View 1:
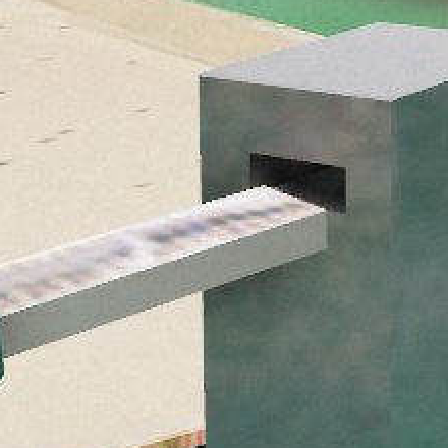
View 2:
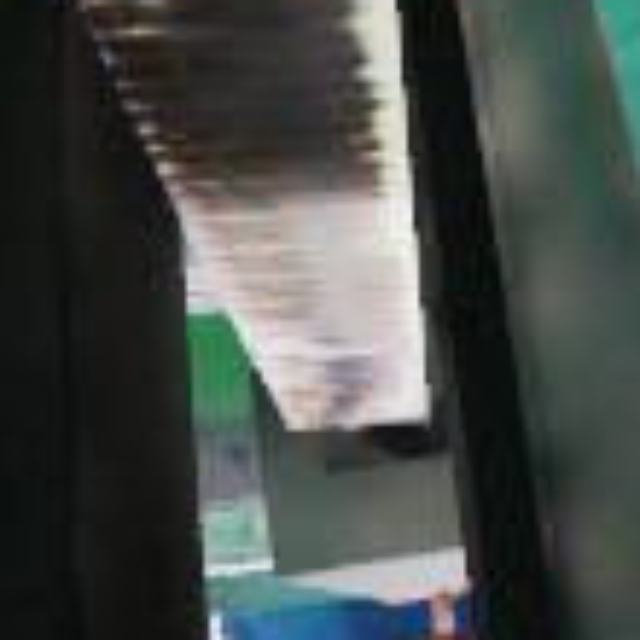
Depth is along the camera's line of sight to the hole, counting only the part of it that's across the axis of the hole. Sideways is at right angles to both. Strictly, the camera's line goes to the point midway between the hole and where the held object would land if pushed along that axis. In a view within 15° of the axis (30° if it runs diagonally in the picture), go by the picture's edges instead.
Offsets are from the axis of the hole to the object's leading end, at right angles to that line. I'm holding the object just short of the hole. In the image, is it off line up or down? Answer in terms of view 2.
up
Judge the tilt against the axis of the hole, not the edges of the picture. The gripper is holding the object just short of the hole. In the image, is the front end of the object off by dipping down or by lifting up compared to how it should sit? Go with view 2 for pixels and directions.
down
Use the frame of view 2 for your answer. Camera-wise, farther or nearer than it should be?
Farther
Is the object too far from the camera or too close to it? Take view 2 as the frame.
Too far from the camera, by 3.6 mm.
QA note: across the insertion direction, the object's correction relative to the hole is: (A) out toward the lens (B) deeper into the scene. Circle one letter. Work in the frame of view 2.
A
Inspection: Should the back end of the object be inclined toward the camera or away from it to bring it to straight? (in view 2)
The back end should be inclined 8° away from the camera.
